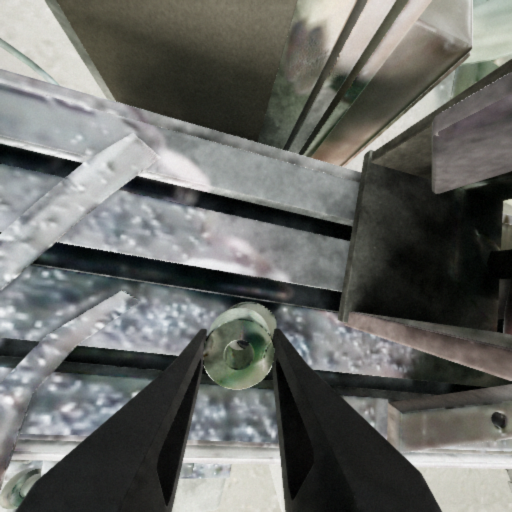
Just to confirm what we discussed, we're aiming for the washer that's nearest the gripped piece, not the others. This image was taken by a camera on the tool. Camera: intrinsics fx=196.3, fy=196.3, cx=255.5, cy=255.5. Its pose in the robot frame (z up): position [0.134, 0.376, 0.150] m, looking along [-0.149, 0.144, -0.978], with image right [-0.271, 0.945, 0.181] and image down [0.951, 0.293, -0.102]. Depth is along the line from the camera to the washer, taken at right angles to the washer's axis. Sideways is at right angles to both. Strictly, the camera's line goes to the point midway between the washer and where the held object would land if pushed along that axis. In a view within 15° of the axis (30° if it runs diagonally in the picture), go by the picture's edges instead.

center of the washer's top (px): (249, 336)
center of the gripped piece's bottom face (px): (239, 337)
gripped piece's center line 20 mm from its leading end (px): (239, 354)
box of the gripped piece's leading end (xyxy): [208, 307, 269, 367]
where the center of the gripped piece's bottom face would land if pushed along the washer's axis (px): (238, 333)
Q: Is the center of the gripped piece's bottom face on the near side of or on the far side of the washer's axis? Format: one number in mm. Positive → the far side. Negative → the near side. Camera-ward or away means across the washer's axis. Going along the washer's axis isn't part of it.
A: -4.8
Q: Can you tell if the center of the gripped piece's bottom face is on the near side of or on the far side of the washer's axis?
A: near side
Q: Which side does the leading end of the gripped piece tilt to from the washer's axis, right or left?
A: right
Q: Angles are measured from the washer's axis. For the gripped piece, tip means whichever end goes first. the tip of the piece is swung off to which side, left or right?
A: right
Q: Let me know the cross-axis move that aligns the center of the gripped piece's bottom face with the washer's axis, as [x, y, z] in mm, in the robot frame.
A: [-0.3, 8.0, 0.0]
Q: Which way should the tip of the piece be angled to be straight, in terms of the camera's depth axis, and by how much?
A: Away from the camera, 6°
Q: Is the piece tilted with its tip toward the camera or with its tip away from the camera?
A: It's tilted 6° with its tip toward the camera.
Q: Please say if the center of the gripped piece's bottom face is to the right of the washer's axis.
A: no
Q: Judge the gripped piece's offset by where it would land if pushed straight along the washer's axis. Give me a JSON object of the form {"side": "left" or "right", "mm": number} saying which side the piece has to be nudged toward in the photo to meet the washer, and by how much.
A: {"side": "right", "mm": 6.4}
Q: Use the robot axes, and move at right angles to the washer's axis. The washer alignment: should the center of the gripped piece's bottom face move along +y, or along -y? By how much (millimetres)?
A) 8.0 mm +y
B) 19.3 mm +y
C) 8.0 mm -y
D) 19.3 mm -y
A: A
